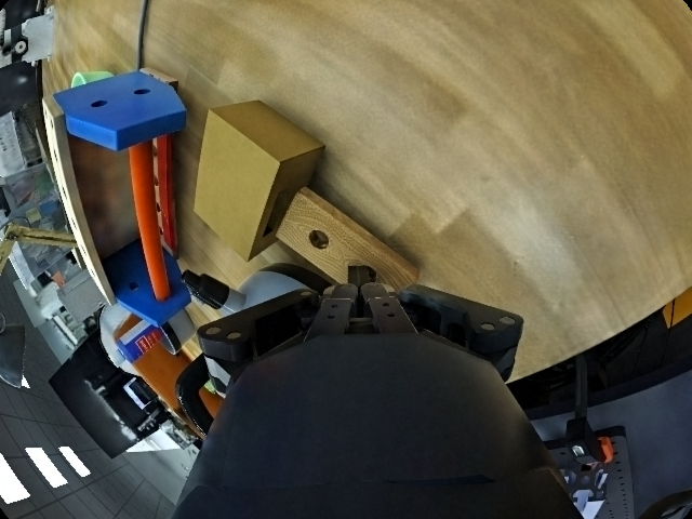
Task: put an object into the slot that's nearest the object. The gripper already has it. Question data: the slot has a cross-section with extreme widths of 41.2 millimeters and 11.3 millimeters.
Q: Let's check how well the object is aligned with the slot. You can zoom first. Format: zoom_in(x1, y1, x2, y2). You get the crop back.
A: zoom_in(200, 110, 410, 320)
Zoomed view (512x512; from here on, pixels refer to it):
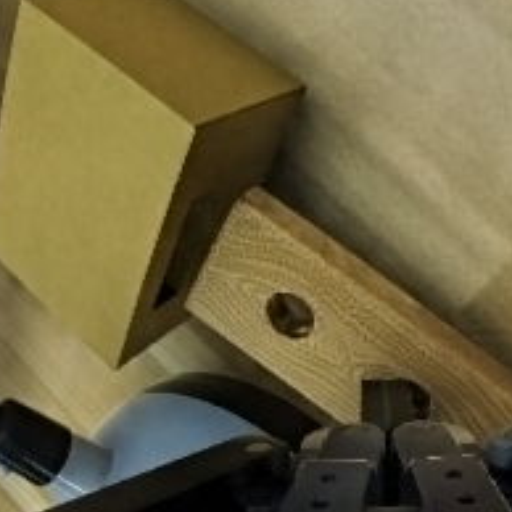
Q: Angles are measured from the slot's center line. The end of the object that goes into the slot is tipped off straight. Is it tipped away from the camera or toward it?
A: toward
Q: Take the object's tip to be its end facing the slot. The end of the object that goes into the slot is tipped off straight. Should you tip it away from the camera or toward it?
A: away
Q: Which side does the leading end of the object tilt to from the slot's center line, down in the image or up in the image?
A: down
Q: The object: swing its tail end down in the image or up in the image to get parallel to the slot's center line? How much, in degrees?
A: down, 4°
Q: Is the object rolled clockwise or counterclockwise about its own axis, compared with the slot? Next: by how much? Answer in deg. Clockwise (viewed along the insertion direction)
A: clockwise, 3°
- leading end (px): (216, 247)
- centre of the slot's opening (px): (184, 251)
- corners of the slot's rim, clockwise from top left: (191, 199), (221, 185), (178, 293), (152, 311)
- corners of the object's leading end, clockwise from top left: (235, 197), (255, 182), (200, 289), (181, 306)
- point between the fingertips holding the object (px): (385, 417)
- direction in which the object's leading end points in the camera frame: [-0.81, -0.59, -0.05]
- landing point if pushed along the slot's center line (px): (200, 233)
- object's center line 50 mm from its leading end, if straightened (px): (363, 370)
